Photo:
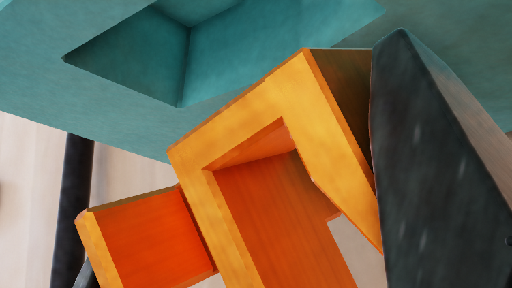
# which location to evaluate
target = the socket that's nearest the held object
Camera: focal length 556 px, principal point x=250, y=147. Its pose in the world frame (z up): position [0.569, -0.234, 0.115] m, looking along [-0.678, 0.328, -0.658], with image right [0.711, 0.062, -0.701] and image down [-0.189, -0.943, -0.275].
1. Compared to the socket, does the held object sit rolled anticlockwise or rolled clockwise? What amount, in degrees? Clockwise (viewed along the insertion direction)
Clockwise, 1.6°

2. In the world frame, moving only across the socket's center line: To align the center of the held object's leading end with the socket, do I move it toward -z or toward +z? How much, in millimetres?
+z, 0.3 mm

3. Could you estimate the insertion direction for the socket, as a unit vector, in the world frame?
[0.02, 1.00, 0.00]

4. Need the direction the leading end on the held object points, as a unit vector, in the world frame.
[-0.25, 0.87, 0.43]

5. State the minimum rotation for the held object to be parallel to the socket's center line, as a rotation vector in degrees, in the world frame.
[-26, 1, -16]

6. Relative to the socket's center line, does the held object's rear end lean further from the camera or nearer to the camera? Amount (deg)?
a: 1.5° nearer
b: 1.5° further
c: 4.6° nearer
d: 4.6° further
d

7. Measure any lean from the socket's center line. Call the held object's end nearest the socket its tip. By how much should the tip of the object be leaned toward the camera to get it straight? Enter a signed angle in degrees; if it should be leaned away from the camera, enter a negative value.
-4.6°

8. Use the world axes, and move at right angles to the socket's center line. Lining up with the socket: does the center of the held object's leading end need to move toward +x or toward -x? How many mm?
-x, 3.7 mm

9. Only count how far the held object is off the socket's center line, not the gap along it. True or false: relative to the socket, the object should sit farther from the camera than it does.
True

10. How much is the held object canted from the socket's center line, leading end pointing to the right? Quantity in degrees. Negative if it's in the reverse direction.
-29.9

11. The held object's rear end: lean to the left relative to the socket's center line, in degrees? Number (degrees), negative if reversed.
-29.9

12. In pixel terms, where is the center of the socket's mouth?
x=215, y=45

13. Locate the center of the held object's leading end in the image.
x=222, y=138

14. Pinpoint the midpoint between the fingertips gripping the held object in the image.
x=240, y=166

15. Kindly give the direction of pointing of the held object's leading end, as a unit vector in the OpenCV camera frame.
[-0.42, -0.89, 0.17]

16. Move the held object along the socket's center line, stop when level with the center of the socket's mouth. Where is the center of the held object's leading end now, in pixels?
x=232, y=39

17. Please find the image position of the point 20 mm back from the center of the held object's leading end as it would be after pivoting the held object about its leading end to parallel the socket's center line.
x=208, y=272
